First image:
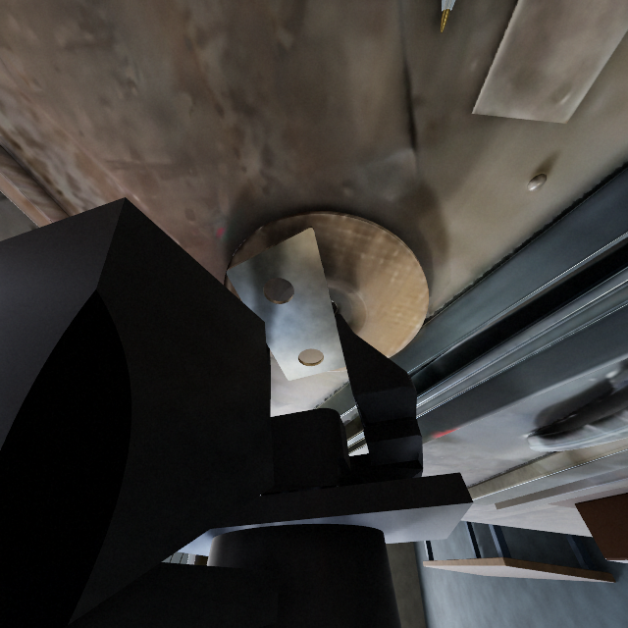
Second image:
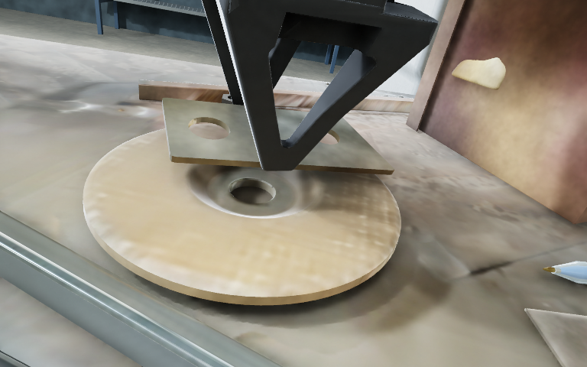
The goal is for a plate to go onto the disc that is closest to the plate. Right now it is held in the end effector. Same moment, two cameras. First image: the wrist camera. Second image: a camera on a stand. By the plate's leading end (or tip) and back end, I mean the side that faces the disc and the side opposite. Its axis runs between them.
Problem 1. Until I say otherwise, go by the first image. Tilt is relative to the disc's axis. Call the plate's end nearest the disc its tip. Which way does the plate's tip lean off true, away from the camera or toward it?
Away
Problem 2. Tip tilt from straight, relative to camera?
6° away from the camera.
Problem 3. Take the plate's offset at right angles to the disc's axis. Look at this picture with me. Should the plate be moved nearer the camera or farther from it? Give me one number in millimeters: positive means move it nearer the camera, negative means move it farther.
-7.7 mm
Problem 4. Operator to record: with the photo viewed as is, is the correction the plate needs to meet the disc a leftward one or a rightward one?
Rightward
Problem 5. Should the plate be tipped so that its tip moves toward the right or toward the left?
Its tip should move toward the right.
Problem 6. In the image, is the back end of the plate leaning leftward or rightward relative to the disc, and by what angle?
Rightward, 8°
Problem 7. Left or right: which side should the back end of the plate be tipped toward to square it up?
Left
